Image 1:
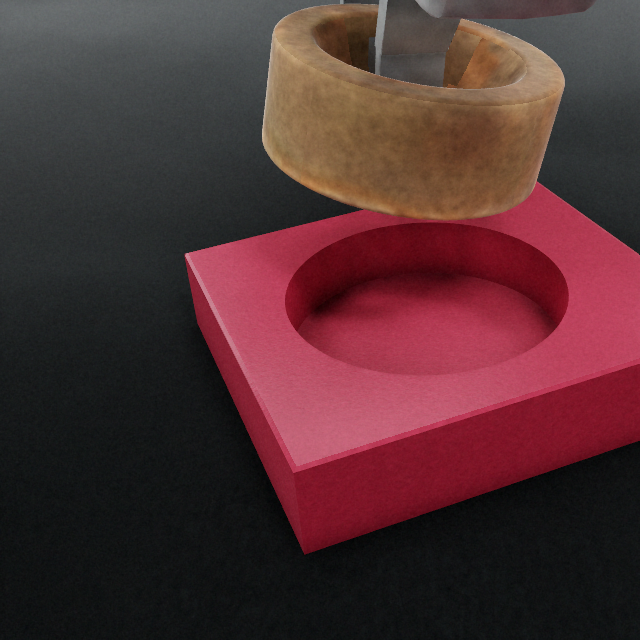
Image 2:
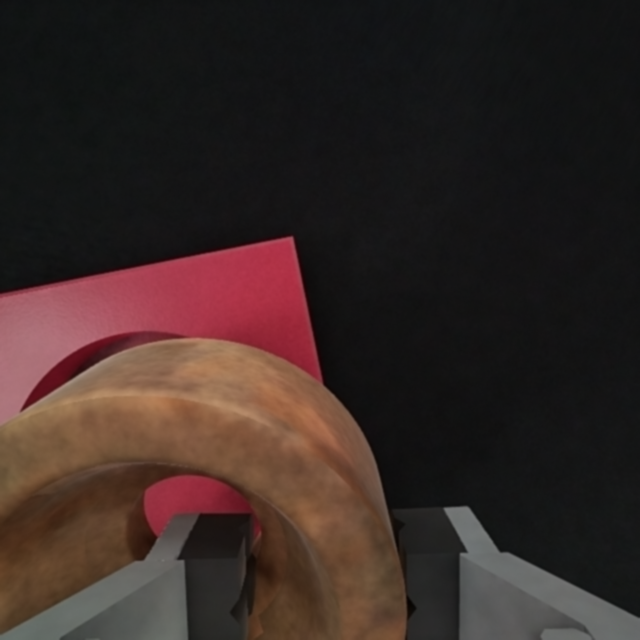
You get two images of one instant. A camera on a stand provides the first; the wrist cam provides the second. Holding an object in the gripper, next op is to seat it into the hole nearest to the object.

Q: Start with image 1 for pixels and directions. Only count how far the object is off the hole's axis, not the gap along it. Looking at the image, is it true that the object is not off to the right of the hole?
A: Yes
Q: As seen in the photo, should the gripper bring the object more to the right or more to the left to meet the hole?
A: It should bring it more to the right.
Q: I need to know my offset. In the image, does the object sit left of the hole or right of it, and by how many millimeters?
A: Left of it, 6 mm
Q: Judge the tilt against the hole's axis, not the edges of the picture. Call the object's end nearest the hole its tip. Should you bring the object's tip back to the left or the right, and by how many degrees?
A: The right, 12°
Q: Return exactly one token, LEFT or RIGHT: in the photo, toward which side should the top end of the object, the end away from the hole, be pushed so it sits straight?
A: LEFT
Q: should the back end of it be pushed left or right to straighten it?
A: left
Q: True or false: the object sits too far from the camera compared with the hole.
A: True
